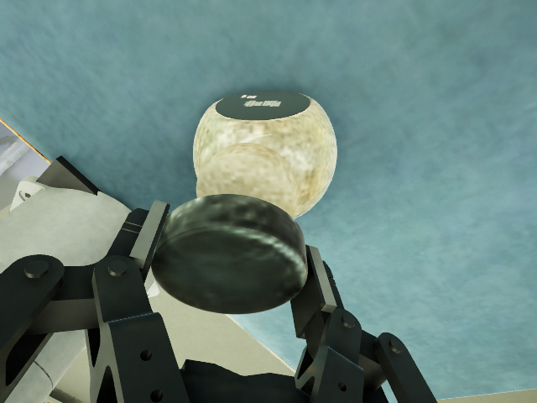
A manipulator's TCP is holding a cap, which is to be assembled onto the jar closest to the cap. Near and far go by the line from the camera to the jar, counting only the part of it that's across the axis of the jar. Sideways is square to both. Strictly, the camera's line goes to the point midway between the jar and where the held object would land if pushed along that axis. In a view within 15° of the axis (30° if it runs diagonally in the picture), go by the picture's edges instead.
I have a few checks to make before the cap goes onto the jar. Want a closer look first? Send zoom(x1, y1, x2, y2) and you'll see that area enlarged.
zoom(110, 130, 350, 370)
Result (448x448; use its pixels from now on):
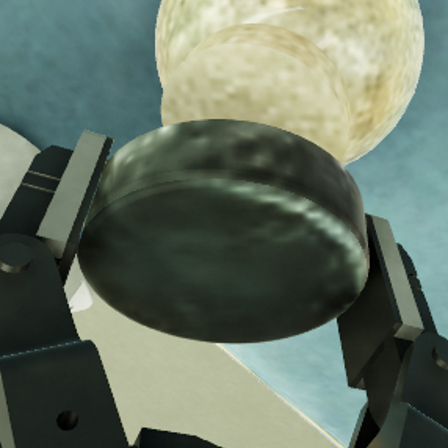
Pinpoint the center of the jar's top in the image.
(252, 130)
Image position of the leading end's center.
(230, 217)
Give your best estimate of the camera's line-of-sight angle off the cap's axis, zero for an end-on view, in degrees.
52°
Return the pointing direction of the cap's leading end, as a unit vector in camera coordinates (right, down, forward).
[0.00, -0.68, 0.73]
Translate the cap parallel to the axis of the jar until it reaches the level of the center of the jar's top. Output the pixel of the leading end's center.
(261, 144)
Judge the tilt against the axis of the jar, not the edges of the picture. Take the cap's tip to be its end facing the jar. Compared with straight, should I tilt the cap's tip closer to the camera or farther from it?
Farther from the camera.
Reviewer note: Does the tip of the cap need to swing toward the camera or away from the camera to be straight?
The tip needs to swing 4° away from the camera.
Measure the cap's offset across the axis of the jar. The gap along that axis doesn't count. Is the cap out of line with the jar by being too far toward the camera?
No
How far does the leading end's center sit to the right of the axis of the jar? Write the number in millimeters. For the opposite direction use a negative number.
3.9
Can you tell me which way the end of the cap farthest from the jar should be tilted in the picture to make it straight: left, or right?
Left
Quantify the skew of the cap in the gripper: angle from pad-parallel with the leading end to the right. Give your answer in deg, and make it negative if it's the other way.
0
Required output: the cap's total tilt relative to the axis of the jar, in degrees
13°
